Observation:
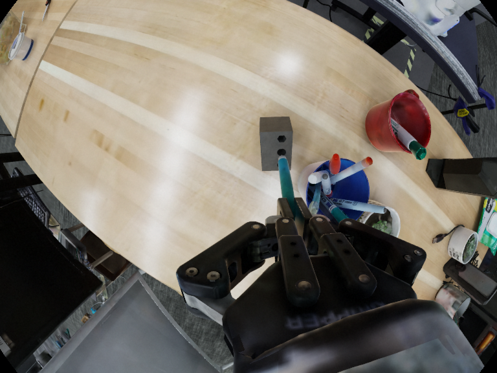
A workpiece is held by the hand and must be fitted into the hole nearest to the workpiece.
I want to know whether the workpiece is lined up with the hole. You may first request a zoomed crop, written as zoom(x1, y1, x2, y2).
zoom(250, 120, 350, 220)
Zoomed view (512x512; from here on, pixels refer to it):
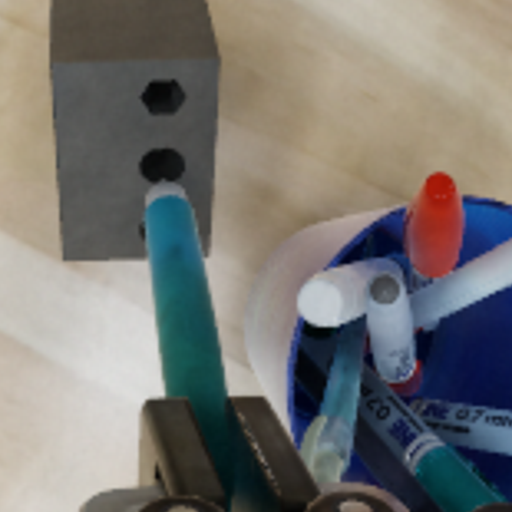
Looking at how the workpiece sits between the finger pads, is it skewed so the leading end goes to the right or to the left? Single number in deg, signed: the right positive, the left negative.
3
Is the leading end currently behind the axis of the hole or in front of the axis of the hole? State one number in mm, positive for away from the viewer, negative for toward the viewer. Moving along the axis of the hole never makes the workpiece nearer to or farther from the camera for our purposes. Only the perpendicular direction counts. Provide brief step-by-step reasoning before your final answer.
Leading end at [163, 180], hole at [162, 166]
Gap along the axis ≈ 9.7 mm
Pushed straight in, it lands at [160, 155]
Its miss has a component of 11.3 px toward the viewer
Scale that way ≈ 3.52 px/mm
Offset = 11.3 / 3.52 = 3.2 mm
So: -3.2
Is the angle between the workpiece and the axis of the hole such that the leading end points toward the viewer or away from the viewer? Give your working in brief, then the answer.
If it were straight, the workpiece would be seen about 37° from end-on
It's seen about 31° from end-on
Its tail end leans 37 - 31 = 6° toward the viewer, so its leading end points away from the viewer
So: Away
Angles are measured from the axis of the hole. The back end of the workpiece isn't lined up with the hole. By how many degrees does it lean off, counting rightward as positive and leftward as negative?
+2°
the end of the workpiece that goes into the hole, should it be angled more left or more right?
right
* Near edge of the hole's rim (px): [160, 147]
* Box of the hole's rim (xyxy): [139, 147, 185, 184]
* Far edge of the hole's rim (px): [164, 184]
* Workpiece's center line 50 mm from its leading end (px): [185, 319]
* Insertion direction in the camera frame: [0.06, -0.72, 0.69]
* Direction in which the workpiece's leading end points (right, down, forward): [0.05, -0.63, 0.78]
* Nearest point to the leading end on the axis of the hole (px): [165, 192]
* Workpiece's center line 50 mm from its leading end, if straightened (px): [179, 344]
